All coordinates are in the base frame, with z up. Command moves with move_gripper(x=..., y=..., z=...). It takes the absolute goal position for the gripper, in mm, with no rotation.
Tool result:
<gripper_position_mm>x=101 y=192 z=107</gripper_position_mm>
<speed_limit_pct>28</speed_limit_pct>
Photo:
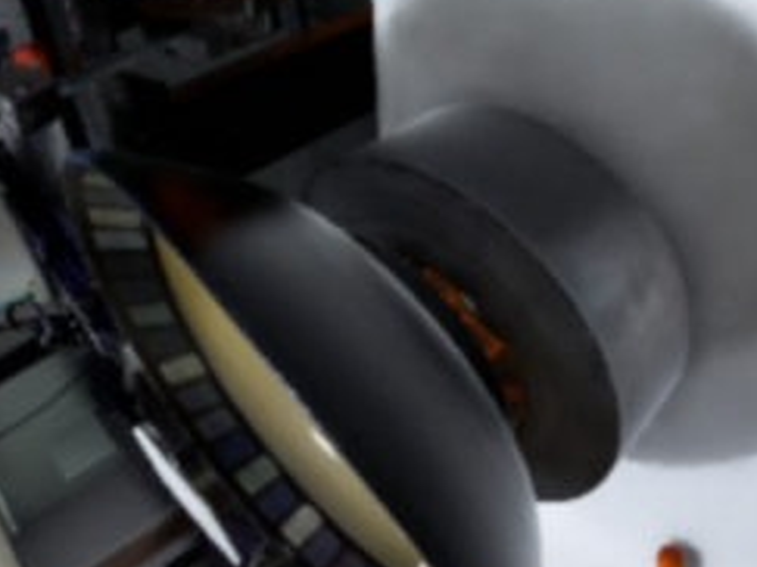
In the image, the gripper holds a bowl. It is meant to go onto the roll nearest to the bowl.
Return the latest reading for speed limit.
28%
